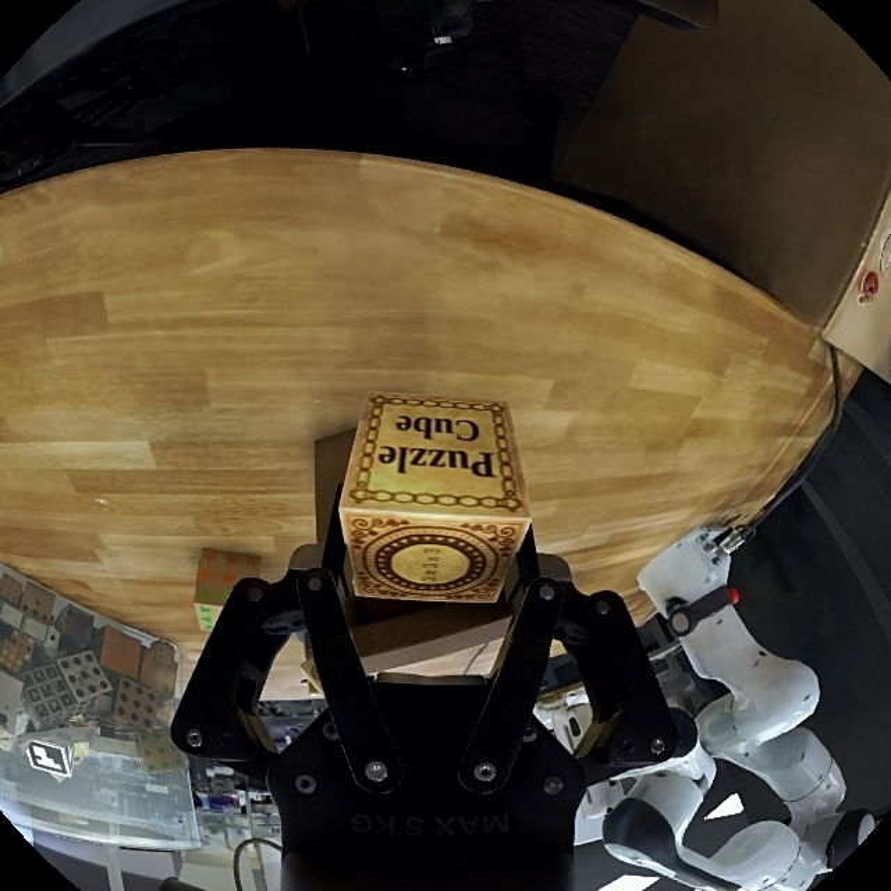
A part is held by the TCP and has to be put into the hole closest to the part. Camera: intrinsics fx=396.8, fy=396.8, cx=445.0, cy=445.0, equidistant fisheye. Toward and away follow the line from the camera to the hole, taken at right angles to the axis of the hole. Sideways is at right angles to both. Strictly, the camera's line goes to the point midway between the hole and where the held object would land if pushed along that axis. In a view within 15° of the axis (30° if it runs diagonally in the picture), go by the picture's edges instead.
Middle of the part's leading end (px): x=427, y=540
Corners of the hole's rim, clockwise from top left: x=335, y=520, x=442, y=488, x=477, y=593, x=347, y=629
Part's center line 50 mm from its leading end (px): x=435, y=461
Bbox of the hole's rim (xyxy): [335, 488, 477, 629]
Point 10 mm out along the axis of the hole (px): x=392, y=544
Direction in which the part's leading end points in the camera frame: [-0.09, 0.74, 0.67]
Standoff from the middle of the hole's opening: 11.2 mm
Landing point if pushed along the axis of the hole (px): x=432, y=552

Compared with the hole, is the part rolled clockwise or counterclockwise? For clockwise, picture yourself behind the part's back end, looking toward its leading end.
Clockwise

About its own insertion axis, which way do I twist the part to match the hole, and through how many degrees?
Counterclockwise, through 14 degrees.

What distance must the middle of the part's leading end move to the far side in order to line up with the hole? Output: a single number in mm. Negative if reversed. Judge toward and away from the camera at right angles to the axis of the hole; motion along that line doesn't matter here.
7.5

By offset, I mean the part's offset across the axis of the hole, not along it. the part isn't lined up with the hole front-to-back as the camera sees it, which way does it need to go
back, away from the camera

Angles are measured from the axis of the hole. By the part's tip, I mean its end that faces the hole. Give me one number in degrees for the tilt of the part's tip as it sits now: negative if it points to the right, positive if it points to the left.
+15°

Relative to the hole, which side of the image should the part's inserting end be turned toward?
Right

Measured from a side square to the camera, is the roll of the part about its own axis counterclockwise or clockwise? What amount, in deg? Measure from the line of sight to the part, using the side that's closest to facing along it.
Counterclockwise, 3 deg
